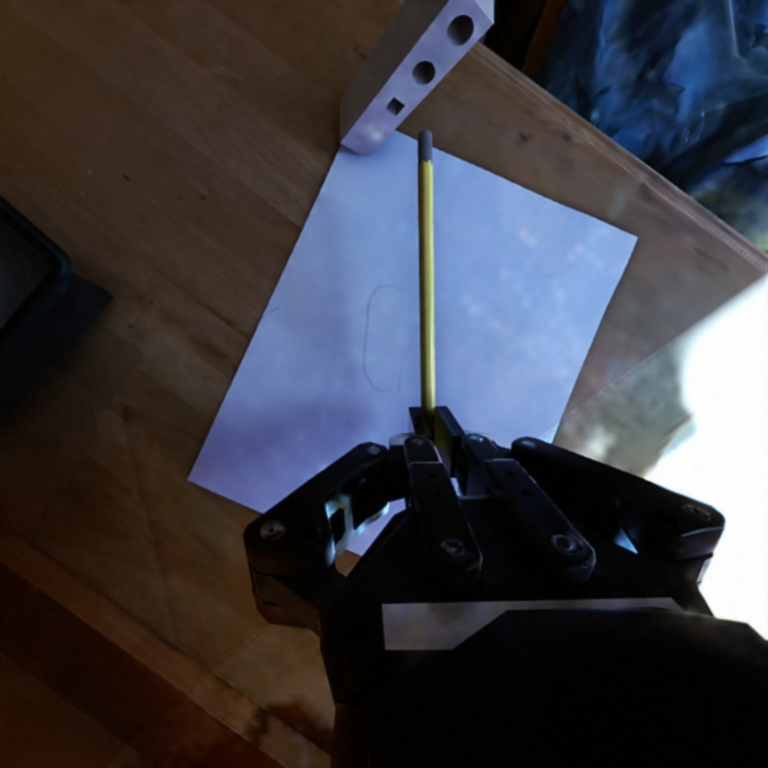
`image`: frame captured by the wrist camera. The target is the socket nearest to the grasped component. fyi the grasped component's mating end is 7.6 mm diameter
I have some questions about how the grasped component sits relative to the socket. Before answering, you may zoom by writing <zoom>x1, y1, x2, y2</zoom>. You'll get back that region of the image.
<zoom>280, 0, 510, 230</zoom>
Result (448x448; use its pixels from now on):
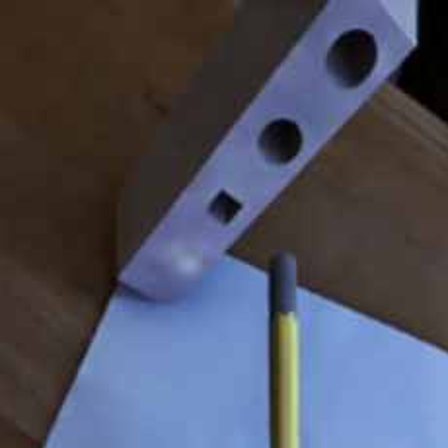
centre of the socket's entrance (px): (280,143)
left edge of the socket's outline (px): (257,146)
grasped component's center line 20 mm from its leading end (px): (282,343)
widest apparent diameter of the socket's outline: 50 px
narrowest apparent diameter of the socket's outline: 43 px
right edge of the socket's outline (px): (303,139)
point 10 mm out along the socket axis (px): (280,179)
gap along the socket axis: 34.8 mm
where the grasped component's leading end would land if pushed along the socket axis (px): (280,132)
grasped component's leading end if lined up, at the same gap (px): (280,270)
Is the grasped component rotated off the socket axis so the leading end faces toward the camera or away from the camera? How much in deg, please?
7° toward
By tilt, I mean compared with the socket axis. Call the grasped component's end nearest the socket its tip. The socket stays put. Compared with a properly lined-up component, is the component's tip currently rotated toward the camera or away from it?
The tip is rotated 7° toward the camera.
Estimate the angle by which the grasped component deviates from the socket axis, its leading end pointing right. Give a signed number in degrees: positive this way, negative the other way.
0
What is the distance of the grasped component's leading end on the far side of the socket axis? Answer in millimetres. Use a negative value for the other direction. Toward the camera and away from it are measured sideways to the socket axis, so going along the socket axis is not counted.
-2.7
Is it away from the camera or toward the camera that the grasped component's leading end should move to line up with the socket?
away
